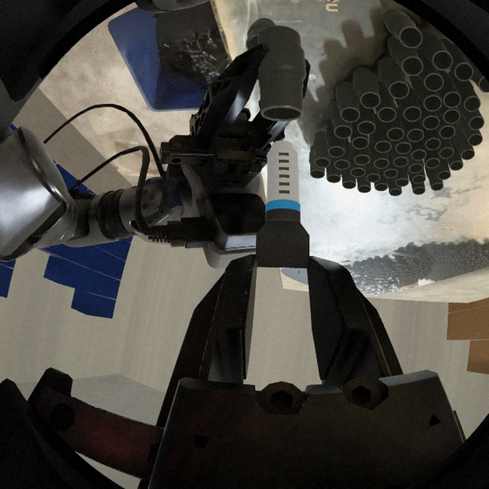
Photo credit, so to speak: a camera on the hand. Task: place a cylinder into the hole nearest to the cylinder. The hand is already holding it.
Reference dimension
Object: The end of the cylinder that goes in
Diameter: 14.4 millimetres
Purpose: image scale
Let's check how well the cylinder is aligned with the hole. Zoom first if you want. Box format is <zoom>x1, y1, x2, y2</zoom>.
<zoom>150, 50, 370, 270</zoom>
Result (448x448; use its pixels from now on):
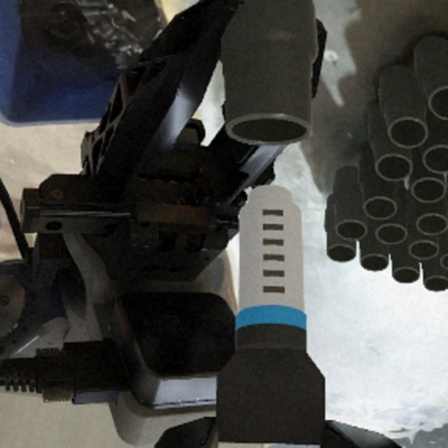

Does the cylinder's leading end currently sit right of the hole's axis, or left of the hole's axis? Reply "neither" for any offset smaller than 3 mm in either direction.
neither

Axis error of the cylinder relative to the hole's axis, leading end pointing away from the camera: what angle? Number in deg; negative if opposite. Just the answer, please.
17

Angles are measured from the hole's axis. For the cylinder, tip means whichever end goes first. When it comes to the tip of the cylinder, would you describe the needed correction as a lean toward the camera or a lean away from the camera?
Toward
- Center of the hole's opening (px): (268, 132)
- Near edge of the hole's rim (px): (268, 118)
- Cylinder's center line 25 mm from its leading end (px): (271, 293)
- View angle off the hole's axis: 70°
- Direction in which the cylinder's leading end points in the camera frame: [0.04, -0.99, 0.11]
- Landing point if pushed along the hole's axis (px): (269, 133)
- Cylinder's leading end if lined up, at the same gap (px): (270, 194)
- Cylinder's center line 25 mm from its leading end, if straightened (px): (269, 298)
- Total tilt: 17°
